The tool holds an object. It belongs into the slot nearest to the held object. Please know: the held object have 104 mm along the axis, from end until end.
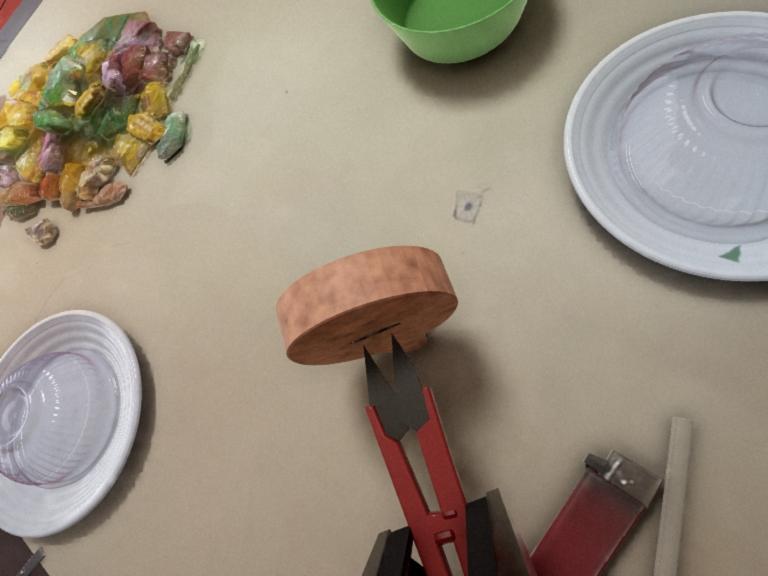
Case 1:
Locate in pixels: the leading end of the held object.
[377, 338]
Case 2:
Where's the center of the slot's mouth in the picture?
[375, 333]
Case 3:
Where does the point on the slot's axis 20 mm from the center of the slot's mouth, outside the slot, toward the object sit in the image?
[391, 383]
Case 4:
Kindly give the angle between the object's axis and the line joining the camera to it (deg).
76.1 degrees
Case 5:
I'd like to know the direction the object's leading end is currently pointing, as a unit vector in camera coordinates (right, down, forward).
[-0.32, -0.88, 0.34]
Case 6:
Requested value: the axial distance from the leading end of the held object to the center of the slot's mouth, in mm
3.0 mm
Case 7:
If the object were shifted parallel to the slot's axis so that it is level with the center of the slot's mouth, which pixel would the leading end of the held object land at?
[375, 331]
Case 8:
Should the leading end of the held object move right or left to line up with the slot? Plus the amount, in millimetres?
left, 0.2 mm
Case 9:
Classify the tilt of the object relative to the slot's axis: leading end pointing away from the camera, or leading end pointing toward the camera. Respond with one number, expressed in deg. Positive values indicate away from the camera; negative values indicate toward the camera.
-1.1
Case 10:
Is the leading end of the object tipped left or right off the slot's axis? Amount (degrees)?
left, 0.9 degrees
